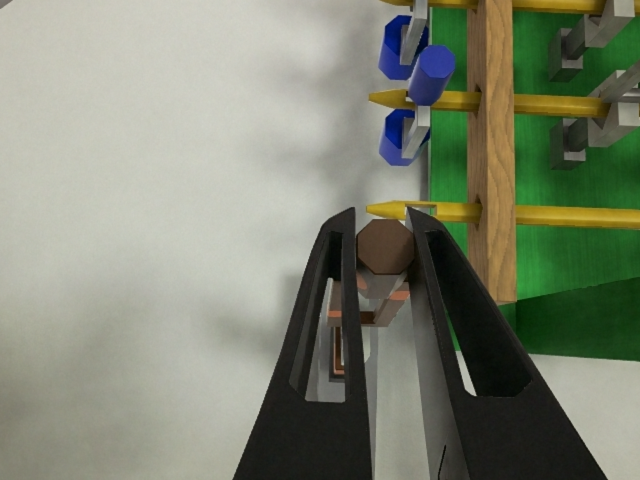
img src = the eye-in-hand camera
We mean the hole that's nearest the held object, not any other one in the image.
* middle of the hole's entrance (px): (347, 353)
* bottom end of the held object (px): (345, 350)
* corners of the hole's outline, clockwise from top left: (330, 323), (366, 324), (364, 383), (328, 382)
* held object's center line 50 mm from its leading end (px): (354, 326)
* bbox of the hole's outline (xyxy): [328, 323, 366, 383]
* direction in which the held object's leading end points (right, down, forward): [-0.02, 0.34, 0.94]

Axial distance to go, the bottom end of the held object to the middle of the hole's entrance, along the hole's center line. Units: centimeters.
Unclear from nearly end-on: roughly 0.70 to 3.30 cm. A side view would settle it.
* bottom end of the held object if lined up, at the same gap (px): (349, 353)
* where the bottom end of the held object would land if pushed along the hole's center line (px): (343, 349)

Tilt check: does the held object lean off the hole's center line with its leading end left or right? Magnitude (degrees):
left, 1 degree

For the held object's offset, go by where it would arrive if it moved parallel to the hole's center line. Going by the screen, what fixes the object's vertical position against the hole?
Bring it lower

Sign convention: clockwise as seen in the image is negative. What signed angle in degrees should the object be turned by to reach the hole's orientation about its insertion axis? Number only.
-2

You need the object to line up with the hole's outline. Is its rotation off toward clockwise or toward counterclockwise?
It's off toward counterclockwise.

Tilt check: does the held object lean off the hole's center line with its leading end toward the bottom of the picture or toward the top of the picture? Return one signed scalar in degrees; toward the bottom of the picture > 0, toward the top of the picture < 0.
10

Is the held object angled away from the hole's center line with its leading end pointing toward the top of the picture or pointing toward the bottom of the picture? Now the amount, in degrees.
down, 10 degrees

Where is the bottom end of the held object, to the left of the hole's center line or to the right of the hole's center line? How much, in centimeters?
left, 0.15 cm
